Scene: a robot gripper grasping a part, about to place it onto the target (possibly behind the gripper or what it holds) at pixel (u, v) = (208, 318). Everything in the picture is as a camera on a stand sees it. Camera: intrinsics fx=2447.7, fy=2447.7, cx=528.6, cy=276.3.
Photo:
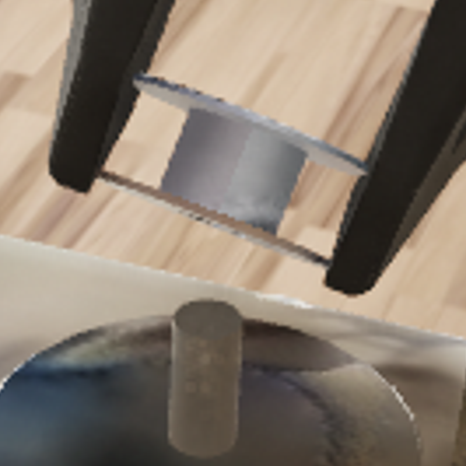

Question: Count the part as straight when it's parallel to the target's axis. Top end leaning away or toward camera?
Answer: away

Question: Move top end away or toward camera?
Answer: toward

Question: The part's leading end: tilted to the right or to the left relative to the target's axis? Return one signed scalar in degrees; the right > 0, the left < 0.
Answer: -19
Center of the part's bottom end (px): [212, 224]
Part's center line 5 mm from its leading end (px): [235, 165]
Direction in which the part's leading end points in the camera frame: [-0.36, 0.93, -0.05]
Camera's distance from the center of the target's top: 19.9 cm
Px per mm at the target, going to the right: 12.5
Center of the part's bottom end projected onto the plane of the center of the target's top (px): [208, 312]
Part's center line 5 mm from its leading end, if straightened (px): [215, 170]
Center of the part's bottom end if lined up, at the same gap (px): [212, 229]
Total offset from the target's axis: 0.9 mm
